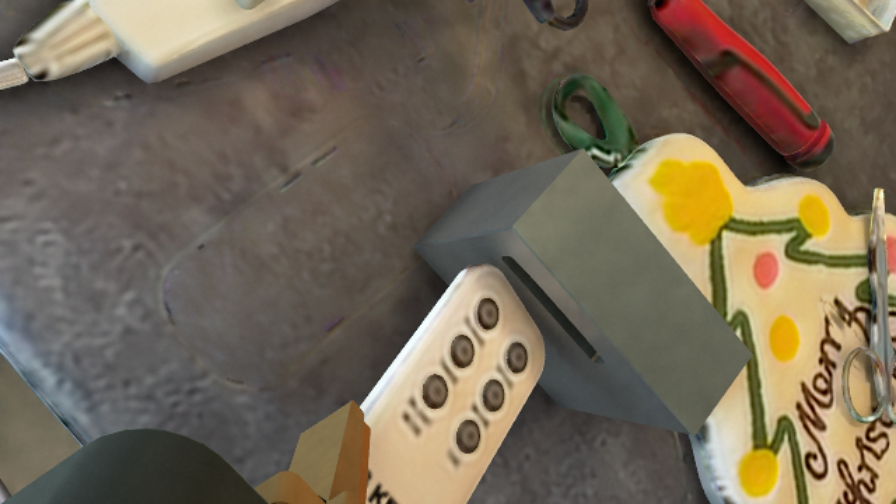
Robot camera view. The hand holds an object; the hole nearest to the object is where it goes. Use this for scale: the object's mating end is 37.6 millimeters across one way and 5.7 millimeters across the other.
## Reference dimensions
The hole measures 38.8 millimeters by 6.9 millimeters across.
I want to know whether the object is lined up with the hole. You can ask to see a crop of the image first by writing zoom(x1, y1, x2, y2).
zoom(160, 24, 640, 504)
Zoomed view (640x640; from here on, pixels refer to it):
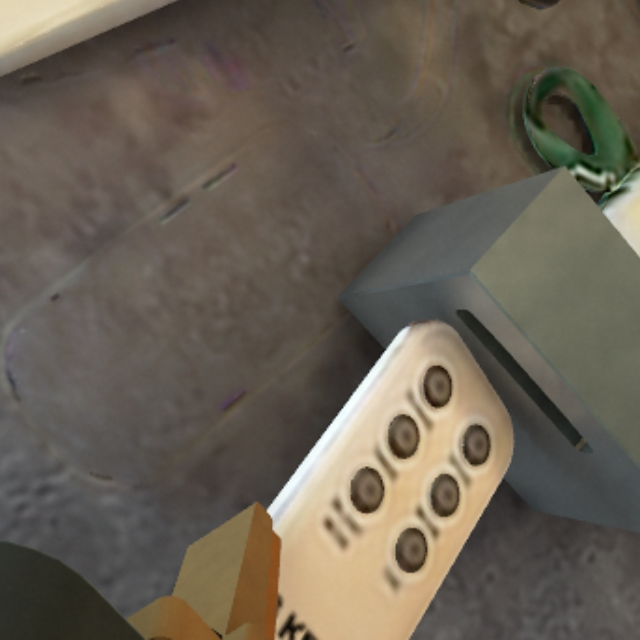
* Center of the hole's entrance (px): (526,382)
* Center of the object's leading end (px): (475,371)
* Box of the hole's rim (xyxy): [456, 310, 591, 453]
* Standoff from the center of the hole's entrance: 2 mm
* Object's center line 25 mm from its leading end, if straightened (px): (394,464)
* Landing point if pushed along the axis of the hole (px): (481,365)
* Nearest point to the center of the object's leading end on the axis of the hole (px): (520,389)
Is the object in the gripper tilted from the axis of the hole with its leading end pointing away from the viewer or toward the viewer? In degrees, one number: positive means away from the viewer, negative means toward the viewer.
+16
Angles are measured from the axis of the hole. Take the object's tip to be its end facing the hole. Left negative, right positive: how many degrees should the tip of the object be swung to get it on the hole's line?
6°
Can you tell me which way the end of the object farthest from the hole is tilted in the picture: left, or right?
Right
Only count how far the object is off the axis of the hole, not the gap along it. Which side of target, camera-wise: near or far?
Far.
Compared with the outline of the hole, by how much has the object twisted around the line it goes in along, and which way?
Clockwise, 13°.
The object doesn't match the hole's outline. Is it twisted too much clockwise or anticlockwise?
clockwise
